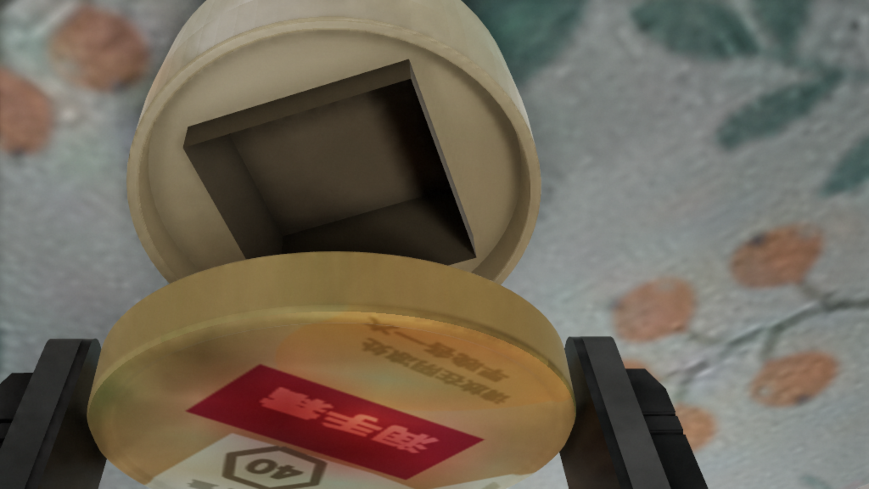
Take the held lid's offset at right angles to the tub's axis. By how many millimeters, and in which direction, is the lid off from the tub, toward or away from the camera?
20 mm away from the camera
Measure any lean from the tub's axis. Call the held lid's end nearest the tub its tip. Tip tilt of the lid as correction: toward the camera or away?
As correction, the tip should be tilted 15° away from the camera.
